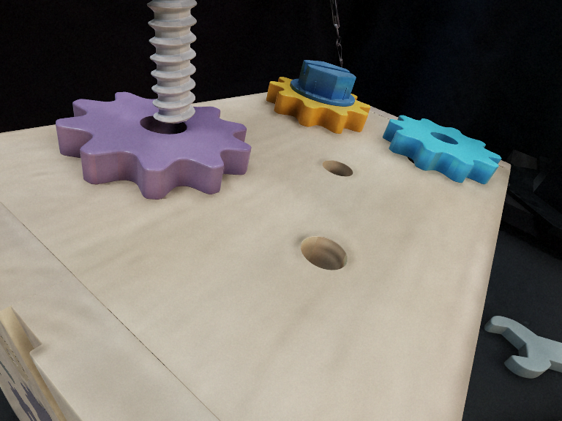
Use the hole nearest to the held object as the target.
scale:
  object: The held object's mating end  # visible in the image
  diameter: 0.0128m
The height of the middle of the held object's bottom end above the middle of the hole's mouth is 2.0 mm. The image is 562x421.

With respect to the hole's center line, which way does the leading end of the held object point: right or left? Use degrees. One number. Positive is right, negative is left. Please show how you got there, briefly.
Leading end at (172, 118)
20 mm back along its center line: (171, 45)
If it were straight, that would be at (176, 46)
The difference has a component of 5.3 px left
At about 4.05 px/mm, that's 5.3 / 4.05 = 1.3 mm
Its rear end leans asin(1.3 / 20) = 4° that way, so its leading end points right
Final answer: 4

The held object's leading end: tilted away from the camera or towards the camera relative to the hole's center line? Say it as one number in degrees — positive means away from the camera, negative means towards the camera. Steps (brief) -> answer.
If it were straight, the held object would be seen about 68° from end-on
It's seen about 69° from end-on
Its rear end leans 69 - 68 = 1° away from the camera, so its leading end points towards the camera
Final answer: -1
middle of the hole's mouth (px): (164, 124)
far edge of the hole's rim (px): (164, 115)
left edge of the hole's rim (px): (140, 121)
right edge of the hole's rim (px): (187, 126)
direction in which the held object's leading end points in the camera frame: [-0.16, 0.81, 0.56]
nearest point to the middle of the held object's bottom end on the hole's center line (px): (164, 117)
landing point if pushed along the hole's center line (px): (172, 124)
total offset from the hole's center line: 2.4 mm
